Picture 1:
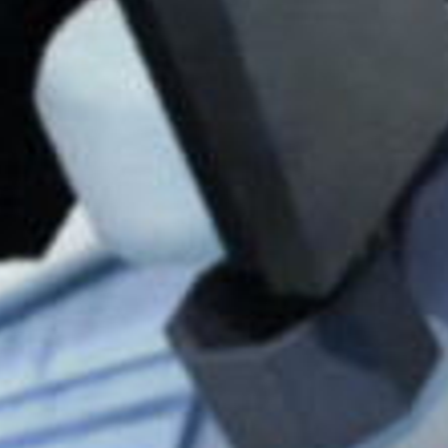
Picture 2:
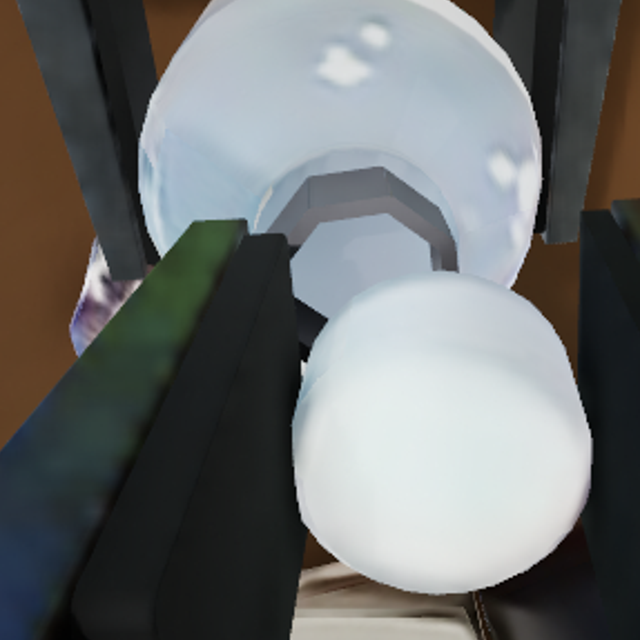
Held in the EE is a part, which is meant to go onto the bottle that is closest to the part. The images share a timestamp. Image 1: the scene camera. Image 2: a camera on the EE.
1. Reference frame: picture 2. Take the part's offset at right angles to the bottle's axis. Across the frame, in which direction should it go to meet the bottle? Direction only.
left
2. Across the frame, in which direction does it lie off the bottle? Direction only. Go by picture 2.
right
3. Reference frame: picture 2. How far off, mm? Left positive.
-3.8 mm
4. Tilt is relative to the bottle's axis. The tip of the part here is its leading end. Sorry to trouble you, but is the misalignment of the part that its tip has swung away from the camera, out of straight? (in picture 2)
Yes
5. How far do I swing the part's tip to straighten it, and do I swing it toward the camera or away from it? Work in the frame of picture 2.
2°, toward the camera
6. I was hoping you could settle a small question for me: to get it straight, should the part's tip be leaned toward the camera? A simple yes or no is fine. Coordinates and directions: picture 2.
Yes
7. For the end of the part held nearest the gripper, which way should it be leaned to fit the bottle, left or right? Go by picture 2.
right
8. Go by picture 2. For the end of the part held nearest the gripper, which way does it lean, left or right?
left
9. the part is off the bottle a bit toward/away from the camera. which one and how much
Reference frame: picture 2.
away, 8.1 mm
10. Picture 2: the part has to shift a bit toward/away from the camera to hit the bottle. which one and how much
toward, 8.1 mm
